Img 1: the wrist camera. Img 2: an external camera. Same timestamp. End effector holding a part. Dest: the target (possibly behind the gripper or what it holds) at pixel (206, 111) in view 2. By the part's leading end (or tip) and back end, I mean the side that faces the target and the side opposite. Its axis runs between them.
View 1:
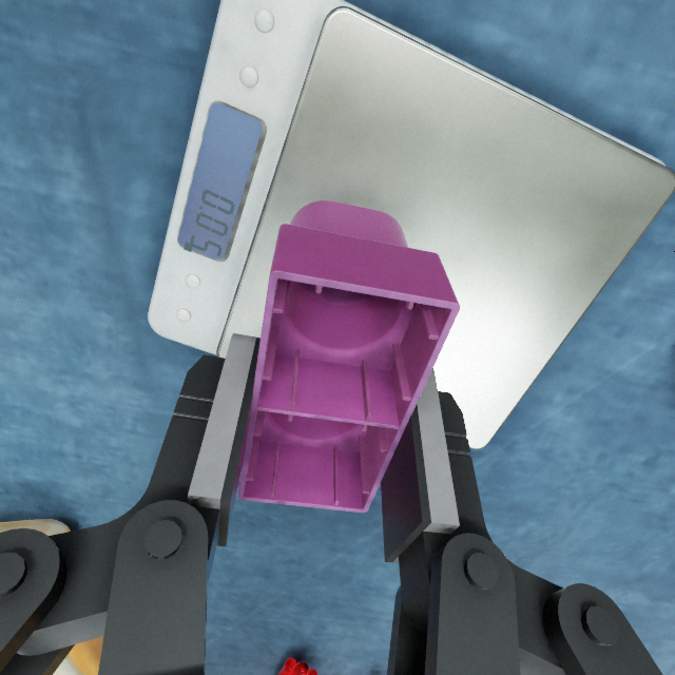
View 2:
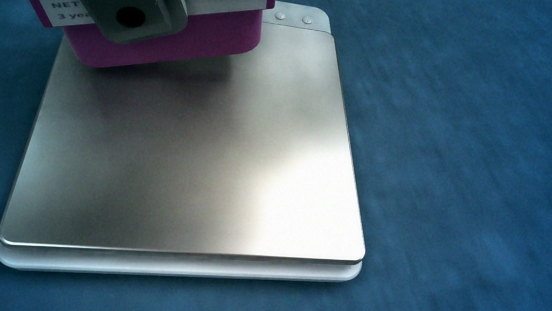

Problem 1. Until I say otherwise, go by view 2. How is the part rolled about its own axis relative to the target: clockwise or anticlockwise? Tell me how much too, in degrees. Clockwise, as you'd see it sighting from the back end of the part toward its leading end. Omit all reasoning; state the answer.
10 deg anticlockwise
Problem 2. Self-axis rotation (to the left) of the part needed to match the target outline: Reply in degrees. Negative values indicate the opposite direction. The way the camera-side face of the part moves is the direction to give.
10
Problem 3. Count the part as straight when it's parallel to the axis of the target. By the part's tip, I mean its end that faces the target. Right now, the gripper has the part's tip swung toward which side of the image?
Right
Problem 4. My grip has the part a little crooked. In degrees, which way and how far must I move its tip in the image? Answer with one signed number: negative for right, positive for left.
8°
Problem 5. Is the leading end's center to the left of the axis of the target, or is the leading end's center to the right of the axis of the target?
left
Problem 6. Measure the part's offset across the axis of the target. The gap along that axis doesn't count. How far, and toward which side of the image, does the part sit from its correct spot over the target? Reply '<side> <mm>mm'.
left 14mm
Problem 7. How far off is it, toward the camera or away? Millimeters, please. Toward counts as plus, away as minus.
-24 mm
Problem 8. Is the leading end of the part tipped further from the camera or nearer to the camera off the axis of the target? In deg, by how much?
5 deg further
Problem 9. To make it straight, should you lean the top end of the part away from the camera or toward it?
away
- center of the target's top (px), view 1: (425, 279)
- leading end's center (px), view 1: (329, 311)
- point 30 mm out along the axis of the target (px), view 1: (446, 327)
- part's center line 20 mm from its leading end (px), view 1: (329, 360)
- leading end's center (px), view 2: (169, 28)
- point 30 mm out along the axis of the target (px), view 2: (215, 44)
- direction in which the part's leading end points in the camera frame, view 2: [-0.08, 0.46, 0.88]
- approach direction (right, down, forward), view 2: [-0.22, 0.53, 0.82]
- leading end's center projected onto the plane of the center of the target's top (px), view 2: (168, 55)
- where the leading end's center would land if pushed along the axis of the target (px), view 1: (330, 293)
